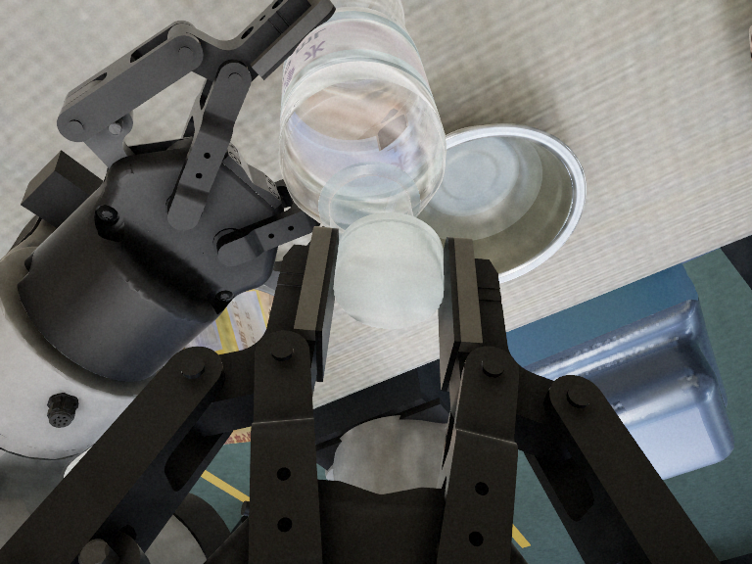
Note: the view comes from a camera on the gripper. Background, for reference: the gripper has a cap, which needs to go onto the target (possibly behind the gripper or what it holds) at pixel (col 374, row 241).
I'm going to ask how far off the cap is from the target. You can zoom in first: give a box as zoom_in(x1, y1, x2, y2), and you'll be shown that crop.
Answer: zoom_in(240, 120, 470, 350)
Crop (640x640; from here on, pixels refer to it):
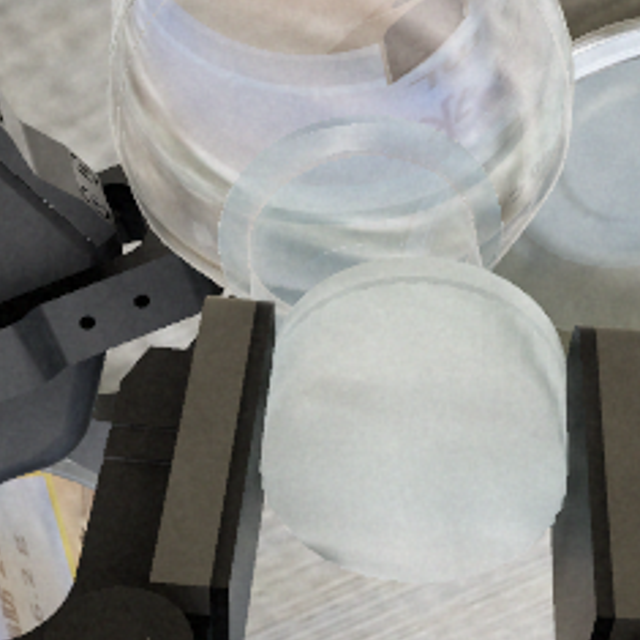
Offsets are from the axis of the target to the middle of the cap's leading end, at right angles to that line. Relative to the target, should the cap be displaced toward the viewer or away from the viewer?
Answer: Toward the viewer
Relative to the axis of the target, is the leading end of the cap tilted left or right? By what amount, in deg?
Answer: Right, 9 deg
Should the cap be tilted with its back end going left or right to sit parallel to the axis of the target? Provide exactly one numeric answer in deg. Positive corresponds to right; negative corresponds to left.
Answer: 9
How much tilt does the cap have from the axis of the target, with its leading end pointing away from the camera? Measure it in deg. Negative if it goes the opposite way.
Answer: 1
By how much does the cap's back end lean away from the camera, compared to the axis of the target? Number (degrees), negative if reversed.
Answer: -1
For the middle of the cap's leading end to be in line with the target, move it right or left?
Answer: Left
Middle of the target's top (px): x=374, y=338
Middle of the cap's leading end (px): x=418, y=374
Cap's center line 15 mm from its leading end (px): x=410, y=478
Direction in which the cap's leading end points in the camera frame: [0.06, -0.70, 0.71]
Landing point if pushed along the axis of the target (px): x=414, y=351
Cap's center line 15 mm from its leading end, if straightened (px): x=435, y=478
